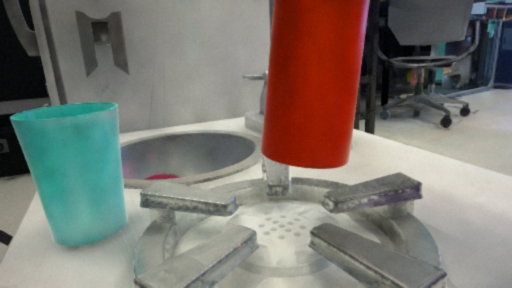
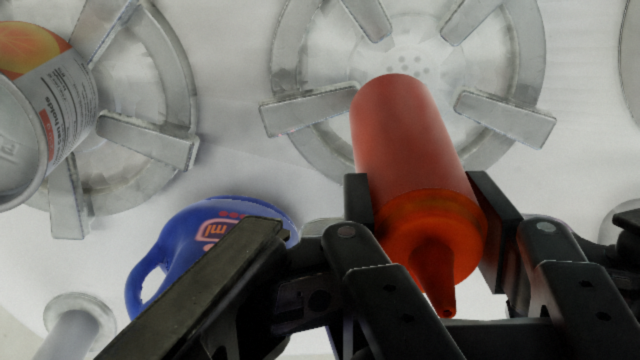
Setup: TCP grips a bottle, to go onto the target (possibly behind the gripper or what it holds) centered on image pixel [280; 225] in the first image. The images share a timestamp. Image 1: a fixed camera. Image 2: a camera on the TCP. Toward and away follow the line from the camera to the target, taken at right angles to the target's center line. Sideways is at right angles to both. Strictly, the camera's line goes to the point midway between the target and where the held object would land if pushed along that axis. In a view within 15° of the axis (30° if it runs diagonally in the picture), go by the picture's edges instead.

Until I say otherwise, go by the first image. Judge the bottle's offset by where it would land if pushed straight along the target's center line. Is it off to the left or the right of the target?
right

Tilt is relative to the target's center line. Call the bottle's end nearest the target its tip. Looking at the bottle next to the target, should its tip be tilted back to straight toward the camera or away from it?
Its tip should be tilted back away from the camera.

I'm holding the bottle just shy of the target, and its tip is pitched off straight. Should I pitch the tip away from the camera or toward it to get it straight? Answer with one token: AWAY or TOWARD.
AWAY

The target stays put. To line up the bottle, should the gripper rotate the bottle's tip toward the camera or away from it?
Rotate the tip 4.1° away from the camera.

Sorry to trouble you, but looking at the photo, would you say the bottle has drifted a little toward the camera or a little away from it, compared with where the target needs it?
toward

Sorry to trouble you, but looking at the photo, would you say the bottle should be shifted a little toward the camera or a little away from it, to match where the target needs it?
away

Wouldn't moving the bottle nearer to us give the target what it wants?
No

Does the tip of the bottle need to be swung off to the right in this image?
Yes.

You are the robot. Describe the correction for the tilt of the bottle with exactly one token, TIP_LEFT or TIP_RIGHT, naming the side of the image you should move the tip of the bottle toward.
TIP_RIGHT
